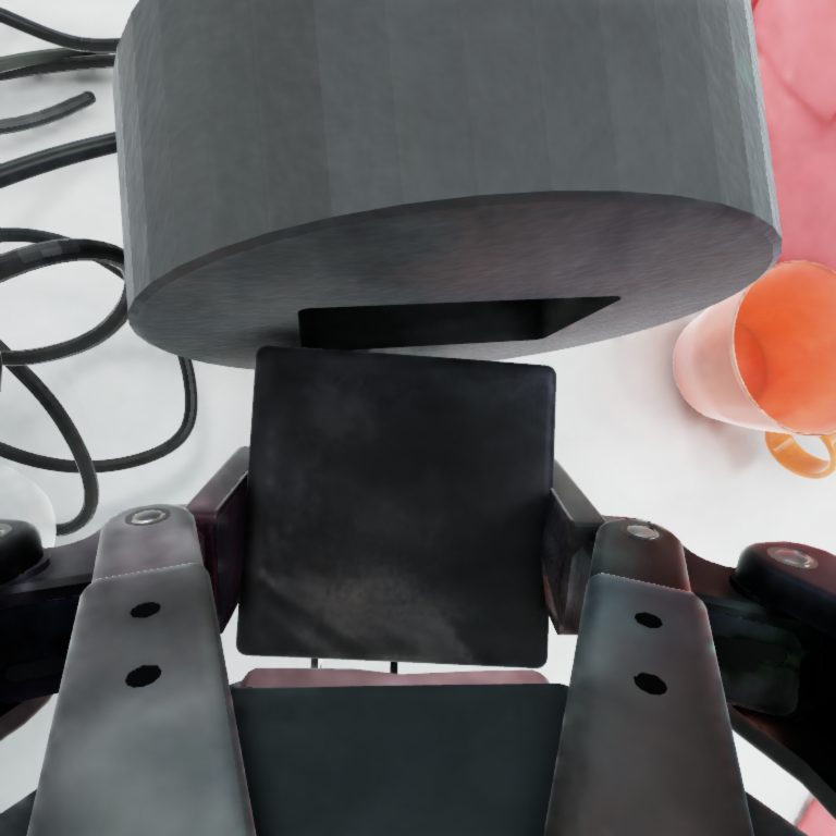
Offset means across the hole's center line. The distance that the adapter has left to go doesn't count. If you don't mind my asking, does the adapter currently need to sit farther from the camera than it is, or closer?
closer

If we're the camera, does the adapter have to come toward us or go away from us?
toward us

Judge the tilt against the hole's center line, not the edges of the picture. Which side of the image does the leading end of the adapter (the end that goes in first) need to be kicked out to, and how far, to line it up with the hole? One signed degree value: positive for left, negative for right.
9°

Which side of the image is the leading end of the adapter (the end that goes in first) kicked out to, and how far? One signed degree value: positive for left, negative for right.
-9°

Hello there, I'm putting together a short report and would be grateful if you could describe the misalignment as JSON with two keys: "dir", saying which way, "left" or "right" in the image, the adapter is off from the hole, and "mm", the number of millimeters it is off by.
{"dir": "left", "mm": 9.1}
